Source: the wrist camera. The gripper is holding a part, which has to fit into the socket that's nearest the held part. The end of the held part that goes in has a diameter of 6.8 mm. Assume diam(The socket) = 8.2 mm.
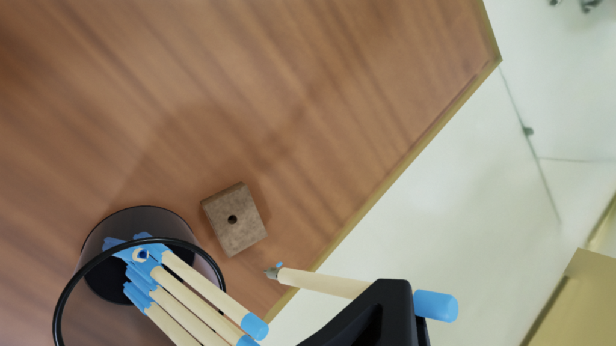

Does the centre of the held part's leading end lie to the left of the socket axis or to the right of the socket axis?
Left
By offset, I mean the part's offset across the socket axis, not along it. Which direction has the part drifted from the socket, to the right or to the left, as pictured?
It has drifted to the left.
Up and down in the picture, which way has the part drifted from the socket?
Down
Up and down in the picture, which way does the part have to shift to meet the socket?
Up
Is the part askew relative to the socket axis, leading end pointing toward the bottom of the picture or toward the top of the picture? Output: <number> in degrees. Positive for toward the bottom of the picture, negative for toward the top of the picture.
13.2
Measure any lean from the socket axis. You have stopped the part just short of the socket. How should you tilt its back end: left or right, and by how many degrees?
Left, 14.8°
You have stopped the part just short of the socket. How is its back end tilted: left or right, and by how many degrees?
Right, 14.8°
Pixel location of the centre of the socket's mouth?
(232, 219)
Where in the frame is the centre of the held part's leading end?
(264, 270)
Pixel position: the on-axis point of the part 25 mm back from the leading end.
(289, 276)
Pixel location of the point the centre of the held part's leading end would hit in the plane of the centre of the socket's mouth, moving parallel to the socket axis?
(225, 227)
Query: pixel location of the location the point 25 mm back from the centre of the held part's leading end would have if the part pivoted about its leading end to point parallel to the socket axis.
(280, 289)
